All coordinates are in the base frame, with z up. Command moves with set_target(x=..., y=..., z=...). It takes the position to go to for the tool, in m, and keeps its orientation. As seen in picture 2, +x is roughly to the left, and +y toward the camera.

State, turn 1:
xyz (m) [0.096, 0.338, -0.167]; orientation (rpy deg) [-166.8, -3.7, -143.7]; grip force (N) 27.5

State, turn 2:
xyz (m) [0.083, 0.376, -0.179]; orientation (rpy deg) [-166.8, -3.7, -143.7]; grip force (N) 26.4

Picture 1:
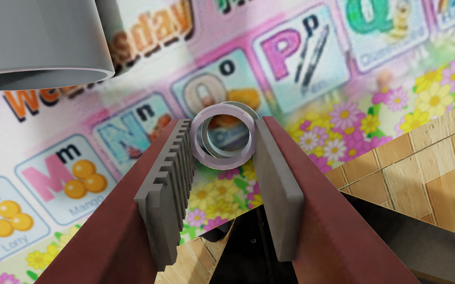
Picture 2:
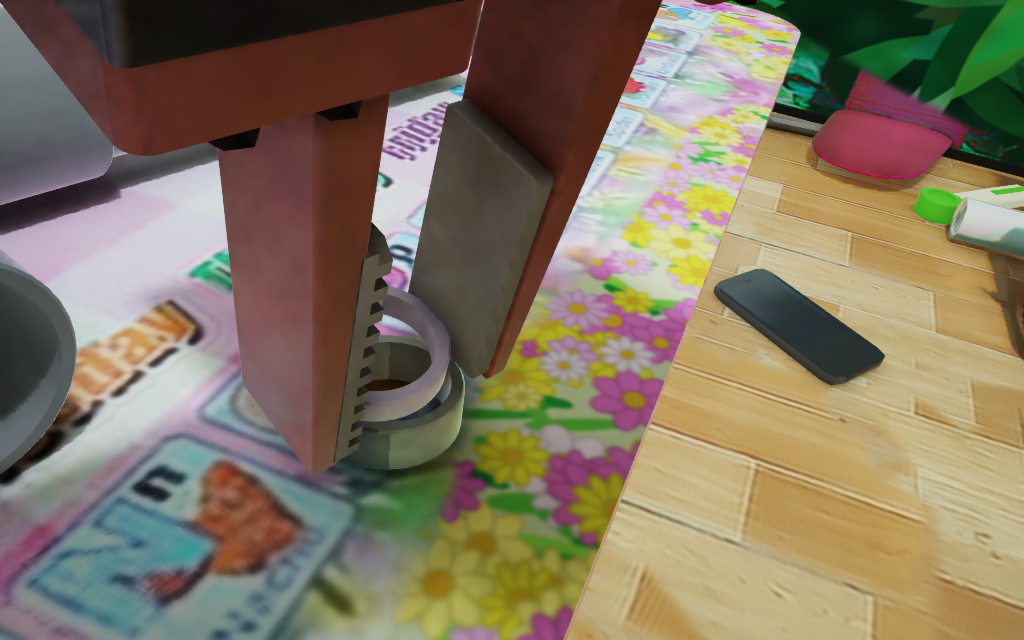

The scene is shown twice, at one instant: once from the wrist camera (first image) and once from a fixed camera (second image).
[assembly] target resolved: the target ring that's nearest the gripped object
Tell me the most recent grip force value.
26.4 N
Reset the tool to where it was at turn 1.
set_target(x=0.096, y=0.338, z=-0.167)
